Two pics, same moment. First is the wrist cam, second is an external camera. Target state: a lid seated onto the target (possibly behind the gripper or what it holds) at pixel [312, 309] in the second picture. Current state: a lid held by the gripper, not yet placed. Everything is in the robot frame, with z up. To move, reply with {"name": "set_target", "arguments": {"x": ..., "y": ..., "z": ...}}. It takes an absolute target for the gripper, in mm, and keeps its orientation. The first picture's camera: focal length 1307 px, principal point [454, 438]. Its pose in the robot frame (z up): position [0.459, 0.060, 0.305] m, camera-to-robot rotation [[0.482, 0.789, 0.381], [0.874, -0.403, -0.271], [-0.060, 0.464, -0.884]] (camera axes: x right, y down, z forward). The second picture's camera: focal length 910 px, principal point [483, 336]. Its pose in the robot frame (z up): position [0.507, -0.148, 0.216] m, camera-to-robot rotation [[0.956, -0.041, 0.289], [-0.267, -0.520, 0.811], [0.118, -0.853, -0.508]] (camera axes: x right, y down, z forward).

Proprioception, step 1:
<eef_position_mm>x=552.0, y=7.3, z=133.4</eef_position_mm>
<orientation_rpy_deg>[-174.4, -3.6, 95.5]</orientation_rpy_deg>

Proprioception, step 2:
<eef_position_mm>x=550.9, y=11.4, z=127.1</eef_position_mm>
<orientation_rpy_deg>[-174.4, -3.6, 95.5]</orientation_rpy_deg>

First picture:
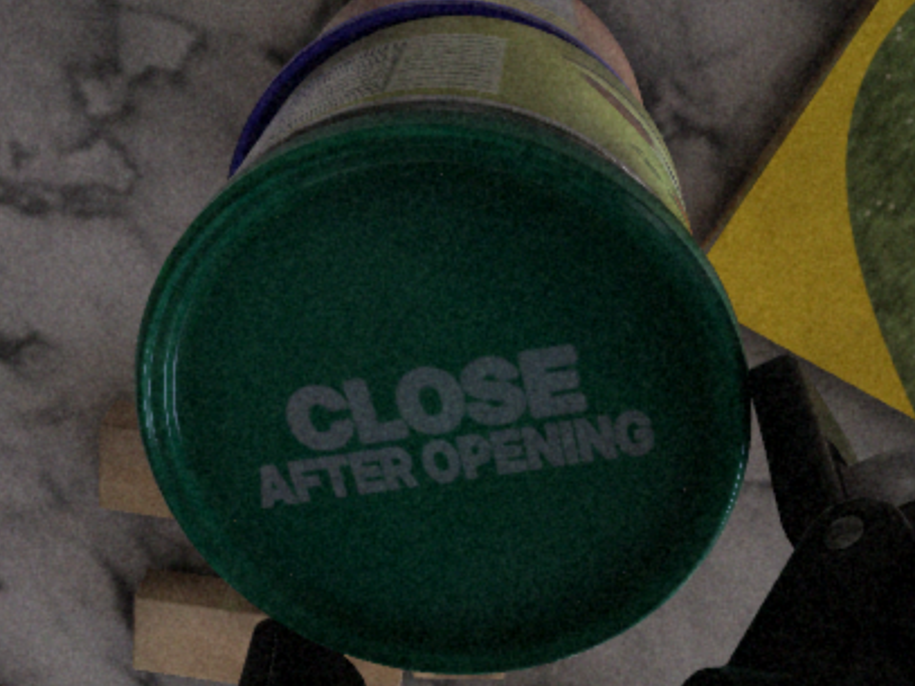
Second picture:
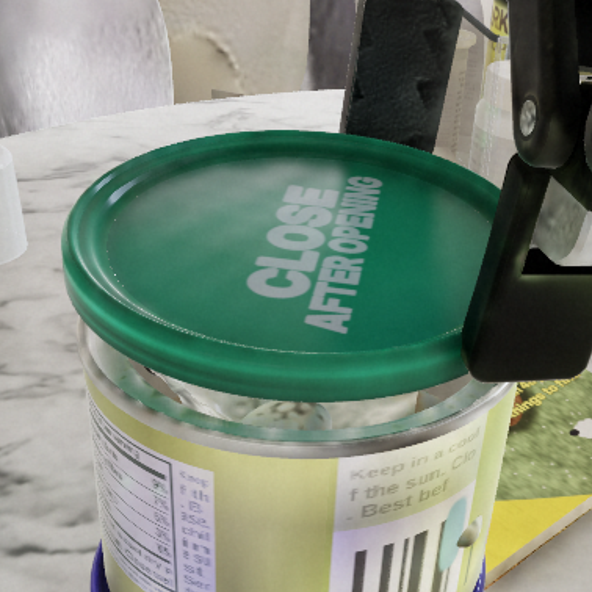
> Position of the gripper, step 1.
x=552.0, y=7.3, z=133.4
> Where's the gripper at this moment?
x=550.9, y=11.4, z=127.1
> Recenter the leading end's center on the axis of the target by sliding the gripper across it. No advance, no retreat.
{"name": "set_target", "arguments": {"x": 550.7, "y": 10.1, "z": 127.1}}
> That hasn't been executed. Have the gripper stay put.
{"name": "set_target", "arguments": {"x": 550.9, "y": 11.4, "z": 127.1}}
